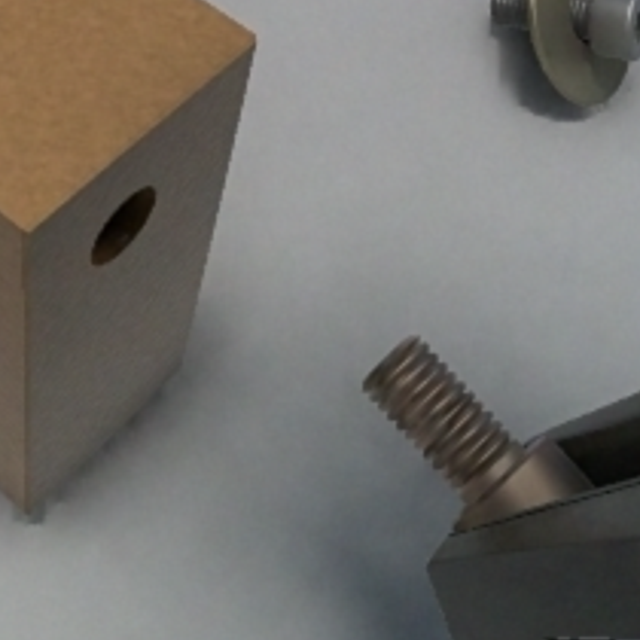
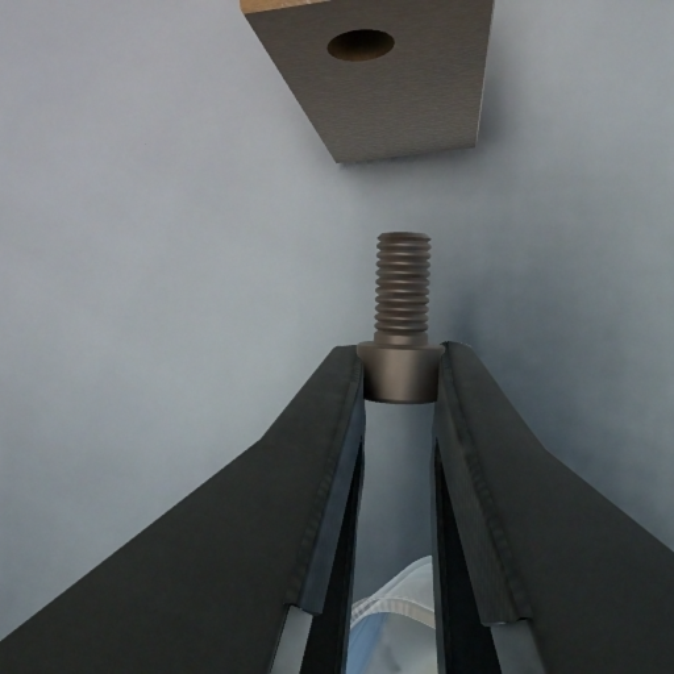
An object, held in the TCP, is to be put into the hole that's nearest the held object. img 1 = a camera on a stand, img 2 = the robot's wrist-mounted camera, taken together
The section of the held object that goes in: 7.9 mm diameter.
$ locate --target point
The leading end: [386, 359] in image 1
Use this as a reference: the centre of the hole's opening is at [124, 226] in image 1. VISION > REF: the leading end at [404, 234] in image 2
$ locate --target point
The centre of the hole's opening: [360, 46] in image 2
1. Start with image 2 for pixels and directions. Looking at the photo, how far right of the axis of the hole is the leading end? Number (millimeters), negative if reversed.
4.6
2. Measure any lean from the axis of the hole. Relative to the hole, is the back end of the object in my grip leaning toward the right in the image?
No
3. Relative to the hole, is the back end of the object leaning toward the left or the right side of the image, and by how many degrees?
Toward the left side, 5 degrees
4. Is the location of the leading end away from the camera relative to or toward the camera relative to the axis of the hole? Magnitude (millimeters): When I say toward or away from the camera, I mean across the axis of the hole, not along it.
Toward, 3.9 mm
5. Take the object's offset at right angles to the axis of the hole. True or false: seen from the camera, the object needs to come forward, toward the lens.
False
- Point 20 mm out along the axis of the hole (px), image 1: [272, 344]
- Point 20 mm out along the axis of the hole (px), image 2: [369, 175]
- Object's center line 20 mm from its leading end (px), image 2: [400, 370]
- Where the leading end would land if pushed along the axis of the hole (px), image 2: [390, 30]
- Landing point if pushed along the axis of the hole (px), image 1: [157, 179]
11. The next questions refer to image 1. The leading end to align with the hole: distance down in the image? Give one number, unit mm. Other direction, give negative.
6.0
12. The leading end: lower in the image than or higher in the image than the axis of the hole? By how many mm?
Higher, 6.0 mm
